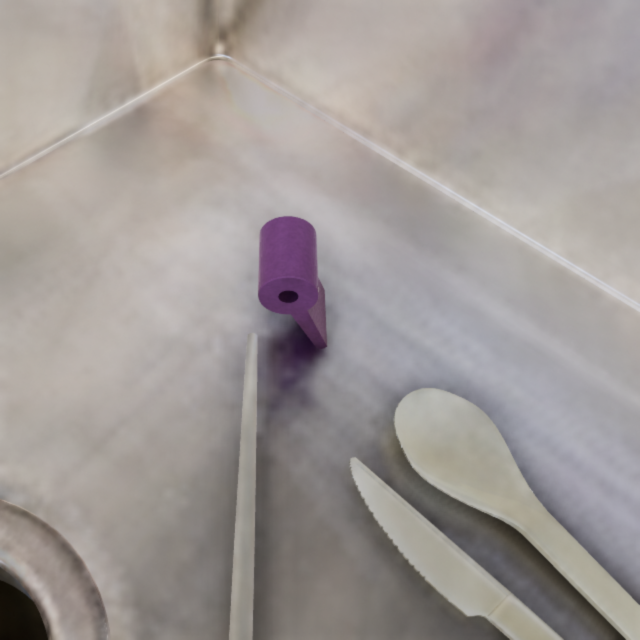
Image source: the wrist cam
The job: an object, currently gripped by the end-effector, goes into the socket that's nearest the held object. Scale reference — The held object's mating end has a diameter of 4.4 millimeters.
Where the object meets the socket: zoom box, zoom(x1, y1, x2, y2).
zoom(160, 260, 310, 410)
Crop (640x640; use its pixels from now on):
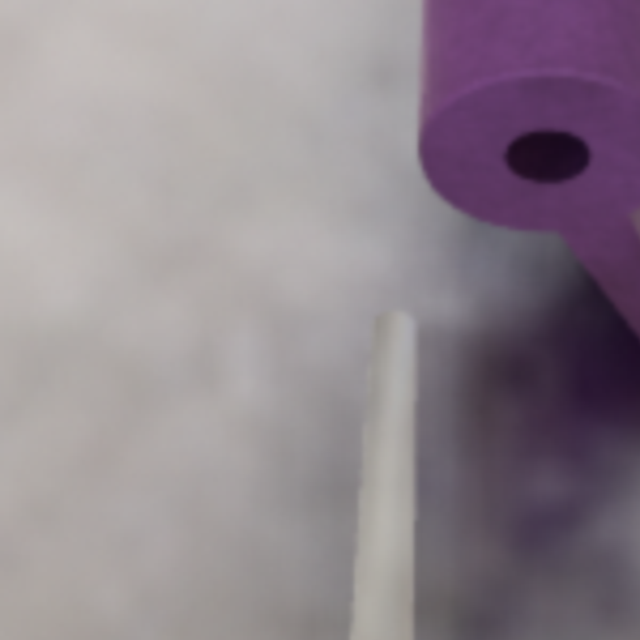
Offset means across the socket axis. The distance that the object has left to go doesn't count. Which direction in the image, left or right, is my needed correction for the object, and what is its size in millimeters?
Right, 12.3 mm
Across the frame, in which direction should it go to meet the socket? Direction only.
right
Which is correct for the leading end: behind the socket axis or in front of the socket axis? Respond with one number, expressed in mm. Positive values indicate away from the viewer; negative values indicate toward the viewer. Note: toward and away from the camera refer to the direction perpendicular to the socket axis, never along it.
5.7
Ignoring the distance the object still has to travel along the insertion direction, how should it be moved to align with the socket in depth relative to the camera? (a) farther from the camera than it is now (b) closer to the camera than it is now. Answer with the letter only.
b
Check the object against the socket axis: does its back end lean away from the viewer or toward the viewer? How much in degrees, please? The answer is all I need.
5 degrees toward
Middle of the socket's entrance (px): [547, 156]
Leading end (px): [394, 319]
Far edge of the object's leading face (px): [394, 333]
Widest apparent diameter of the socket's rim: 86 px
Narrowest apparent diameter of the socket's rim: 52 px
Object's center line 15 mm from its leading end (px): [388, 467]
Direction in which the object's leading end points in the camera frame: [-0.03, -0.75, 0.66]
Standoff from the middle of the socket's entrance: 12.5 mm
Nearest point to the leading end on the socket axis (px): [548, 280]
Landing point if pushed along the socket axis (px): [397, 196]
